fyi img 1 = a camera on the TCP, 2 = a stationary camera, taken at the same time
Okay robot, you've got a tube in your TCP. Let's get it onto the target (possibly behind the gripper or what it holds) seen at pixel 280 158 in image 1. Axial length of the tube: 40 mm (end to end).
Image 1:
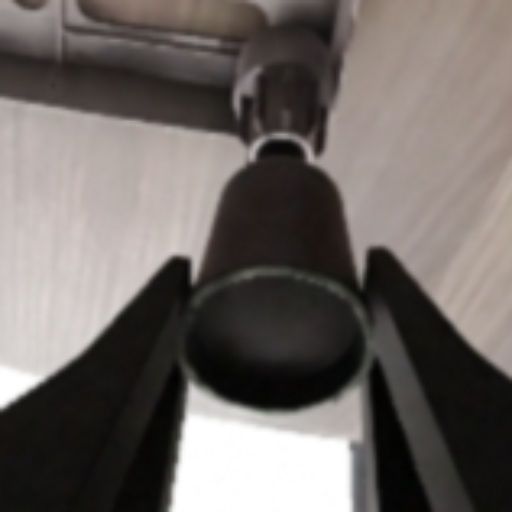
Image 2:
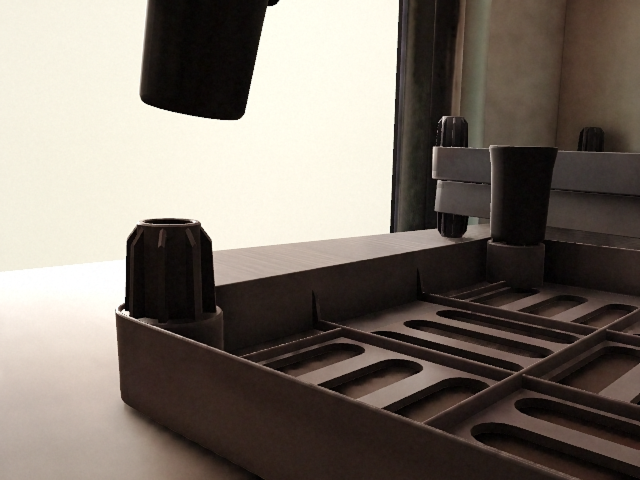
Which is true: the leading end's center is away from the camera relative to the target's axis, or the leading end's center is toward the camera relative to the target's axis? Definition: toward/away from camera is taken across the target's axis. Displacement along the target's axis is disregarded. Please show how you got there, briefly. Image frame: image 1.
Image 1: leading end at (280, 208), target at (280, 158)
Image 2: leading end at (191, 109), target at (169, 221)
Let g be the gap along the axis, d the offset away from image 1's camera, and s the offset to the right in image 1
s ≈ 0.4 mm
In image 1 it looks 9.2 mm out along the axis: 0.62 g + 0.79 d = 9.2
In image 2 it looks 24.0 mm out along the axis: 0.99 g + 0.09 d - 0.08 s = 24.0
Solving: g = 25.0 mm, d = -8.0 mm
Answer: Toward
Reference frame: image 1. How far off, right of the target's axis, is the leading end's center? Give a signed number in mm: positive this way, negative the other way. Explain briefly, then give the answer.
Leading end at (280, 208), target at (280, 158)
Gap along the axis ≈ 24.9 mm
Pushed straight on, it lands at (283, 129)
Its miss has a component of 1.8 px right
Scale that way ≈ 4.71 px/mm
Offset = 1.8 / 4.71 = 0.4 mm
Answer: 0.4
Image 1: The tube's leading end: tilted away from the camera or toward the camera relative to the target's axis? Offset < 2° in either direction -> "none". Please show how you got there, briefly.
Leading end at (280, 208)
30 mm back along its center line: (276, 306)
If it were straight, that would be at (275, 336)
The difference has a component of 27.0 px toward the camera
At about 4.12 px/mm, that's 27.0 / 4.12 = 6.6 mm
Its rear end leans asin(6.6 / 30) = 13° that way, so its leading end points away from the camera
Answer: Away
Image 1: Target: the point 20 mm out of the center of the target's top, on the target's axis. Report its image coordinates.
(278, 221)
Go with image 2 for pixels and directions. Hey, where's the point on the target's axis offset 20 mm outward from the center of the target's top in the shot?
(168, 132)
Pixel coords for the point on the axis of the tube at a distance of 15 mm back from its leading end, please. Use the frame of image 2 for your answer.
(202, 38)
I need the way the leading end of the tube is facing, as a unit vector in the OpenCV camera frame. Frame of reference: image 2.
[-0.20, 0.94, 0.27]
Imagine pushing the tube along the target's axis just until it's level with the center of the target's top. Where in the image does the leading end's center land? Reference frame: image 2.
(192, 224)
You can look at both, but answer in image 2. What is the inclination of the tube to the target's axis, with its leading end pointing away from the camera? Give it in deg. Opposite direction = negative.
9
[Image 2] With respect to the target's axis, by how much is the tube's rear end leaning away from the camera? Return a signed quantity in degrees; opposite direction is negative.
-9
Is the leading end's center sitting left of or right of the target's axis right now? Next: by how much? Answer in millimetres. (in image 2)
5.0 mm right
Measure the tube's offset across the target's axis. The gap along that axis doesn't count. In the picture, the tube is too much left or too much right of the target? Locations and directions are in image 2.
Too much right
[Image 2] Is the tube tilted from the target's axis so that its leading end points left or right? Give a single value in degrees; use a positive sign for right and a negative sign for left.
-8
